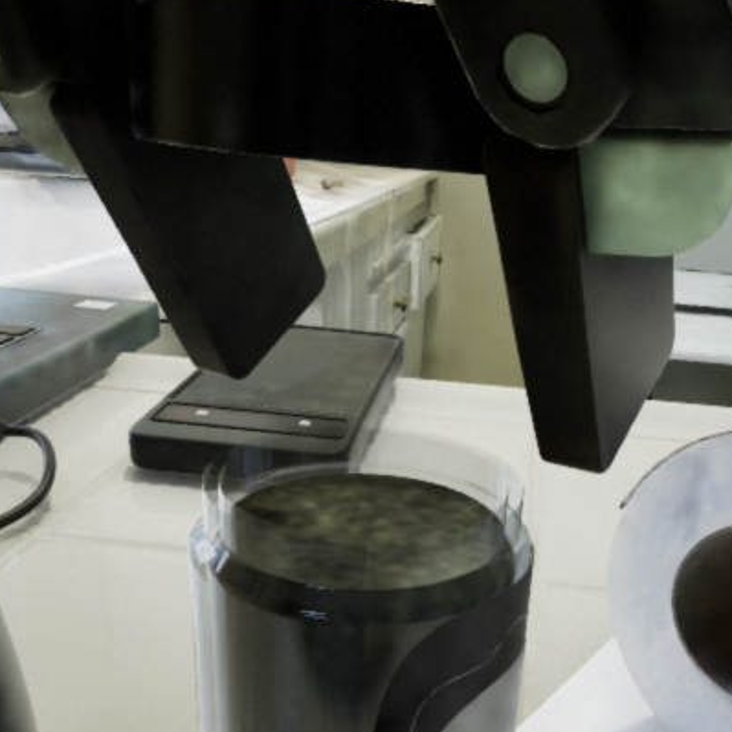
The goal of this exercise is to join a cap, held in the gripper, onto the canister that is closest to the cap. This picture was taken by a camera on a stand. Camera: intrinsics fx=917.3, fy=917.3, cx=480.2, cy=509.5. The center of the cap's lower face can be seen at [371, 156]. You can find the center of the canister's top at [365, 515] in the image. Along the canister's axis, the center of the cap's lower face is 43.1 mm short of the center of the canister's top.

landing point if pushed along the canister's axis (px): [360, 544]

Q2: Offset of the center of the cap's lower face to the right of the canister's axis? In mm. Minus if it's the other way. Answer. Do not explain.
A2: -0.5
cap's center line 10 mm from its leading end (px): [376, 45]

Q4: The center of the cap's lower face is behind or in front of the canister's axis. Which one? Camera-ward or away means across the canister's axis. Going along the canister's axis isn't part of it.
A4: in front

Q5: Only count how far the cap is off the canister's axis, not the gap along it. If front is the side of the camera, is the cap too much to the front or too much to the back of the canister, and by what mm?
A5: Too much to the front, 8.4 mm.

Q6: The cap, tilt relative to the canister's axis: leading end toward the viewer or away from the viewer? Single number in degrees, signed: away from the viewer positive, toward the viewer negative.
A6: -1
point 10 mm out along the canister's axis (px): [367, 441]
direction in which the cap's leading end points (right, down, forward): [-0.09, 0.92, 0.38]
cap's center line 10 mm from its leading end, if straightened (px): [374, 44]
